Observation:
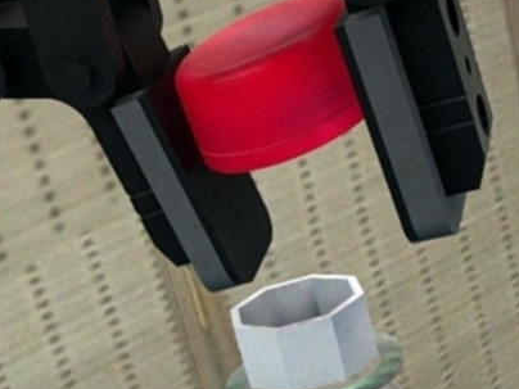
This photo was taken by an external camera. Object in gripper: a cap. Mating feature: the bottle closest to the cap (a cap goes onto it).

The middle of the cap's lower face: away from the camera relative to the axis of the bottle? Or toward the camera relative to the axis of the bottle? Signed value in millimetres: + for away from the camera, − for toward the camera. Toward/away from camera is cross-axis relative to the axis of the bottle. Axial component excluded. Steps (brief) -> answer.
Lower end at x=294, y=123, bottle at x=295, y=301
Gap along the axis ≈ 34.1 mm
Pushed straight on, it lands at x=341, y=314
Its miss has a component of 24.3 px toward the camera
Scale that way ≈ 2.04 px/mm
Offset = 24.3 / 2.04 = 11.9 mm
So: -11.9
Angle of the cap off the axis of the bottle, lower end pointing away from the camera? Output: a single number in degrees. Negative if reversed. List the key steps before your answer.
If it were straight, the cap would be seen about 78° from end-on
It's seen about 71° from end-on
Its back end leans 78 - 71 = 7° toward the camera, so its lower end points away from the camera
So: 7
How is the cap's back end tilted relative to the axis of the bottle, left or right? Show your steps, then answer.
Lower end at x=294, y=123
10 mm back along its center line: x=270, y=67
If it were straight, that would be at x=278, y=62
The difference has a component of 9.6 px left
At about 6.51 px/mm, that's 9.6 / 6.51 = 1.5 mm
Its back end leans asin(1.5 / 10) = 9° that way, so its lower end points right
So: Left
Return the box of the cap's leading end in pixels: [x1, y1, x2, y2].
[205, 75, 386, 174]
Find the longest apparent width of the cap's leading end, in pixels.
197 px
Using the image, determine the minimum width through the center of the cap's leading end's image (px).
62 px
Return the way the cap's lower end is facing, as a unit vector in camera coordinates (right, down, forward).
[0.44, 0.80, 0.40]
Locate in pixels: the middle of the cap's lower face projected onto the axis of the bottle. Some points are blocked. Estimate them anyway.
x=247, y=121
